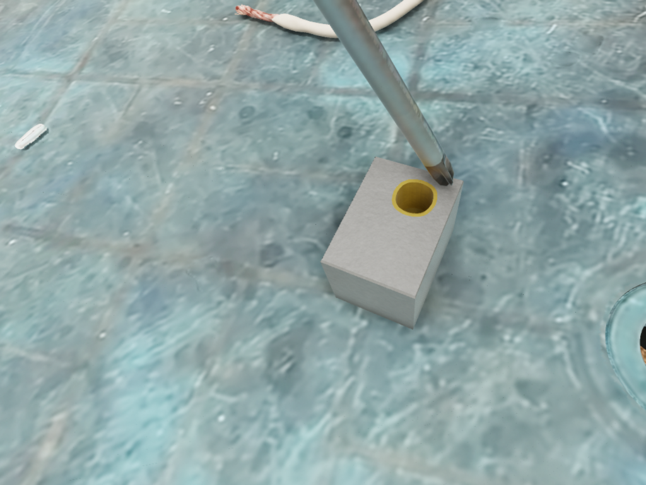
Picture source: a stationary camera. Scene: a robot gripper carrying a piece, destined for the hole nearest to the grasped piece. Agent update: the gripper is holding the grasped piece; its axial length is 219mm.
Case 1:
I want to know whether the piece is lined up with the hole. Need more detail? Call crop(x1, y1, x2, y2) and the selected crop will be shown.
crop(350, 80, 520, 250)
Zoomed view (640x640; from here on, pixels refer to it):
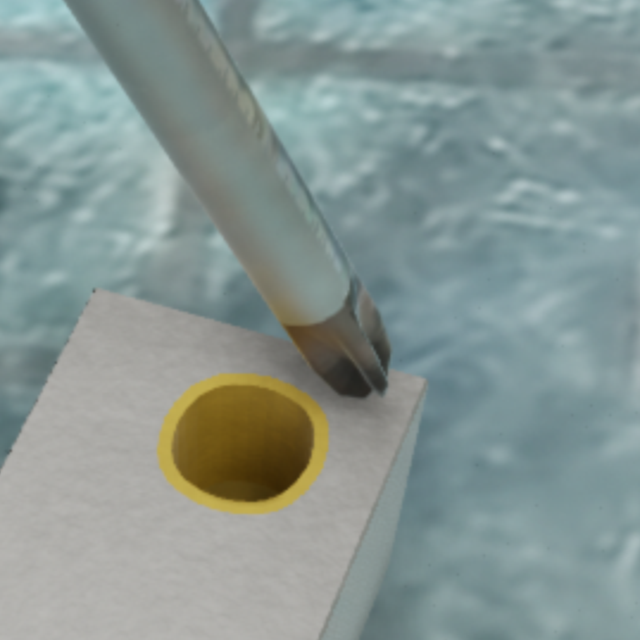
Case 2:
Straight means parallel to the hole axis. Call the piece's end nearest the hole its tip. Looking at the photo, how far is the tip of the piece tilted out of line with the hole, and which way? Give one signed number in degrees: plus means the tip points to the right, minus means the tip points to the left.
22.7°
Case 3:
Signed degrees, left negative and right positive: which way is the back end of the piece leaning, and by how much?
-22.7°
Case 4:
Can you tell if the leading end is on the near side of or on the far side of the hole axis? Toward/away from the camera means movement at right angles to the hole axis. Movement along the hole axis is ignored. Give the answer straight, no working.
Far side
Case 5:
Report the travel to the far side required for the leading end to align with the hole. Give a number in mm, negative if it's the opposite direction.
-4.3
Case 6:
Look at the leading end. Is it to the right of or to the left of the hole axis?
Right
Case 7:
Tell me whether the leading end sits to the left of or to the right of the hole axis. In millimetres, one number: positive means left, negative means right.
-9.0
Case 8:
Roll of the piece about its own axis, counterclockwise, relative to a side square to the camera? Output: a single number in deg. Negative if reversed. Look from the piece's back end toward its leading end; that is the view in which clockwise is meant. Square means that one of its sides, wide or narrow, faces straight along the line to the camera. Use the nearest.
-31.1
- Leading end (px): (375, 388)
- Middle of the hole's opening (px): (242, 442)
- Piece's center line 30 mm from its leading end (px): (214, 129)
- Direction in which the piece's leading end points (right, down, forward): [0.54, 0.40, 0.74]
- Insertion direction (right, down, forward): [0.17, 0.45, 0.88]
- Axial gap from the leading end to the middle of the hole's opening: 1.7 mm
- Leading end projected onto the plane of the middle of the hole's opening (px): (372, 402)
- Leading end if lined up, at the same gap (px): (243, 429)
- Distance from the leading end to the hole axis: 10.0 mm
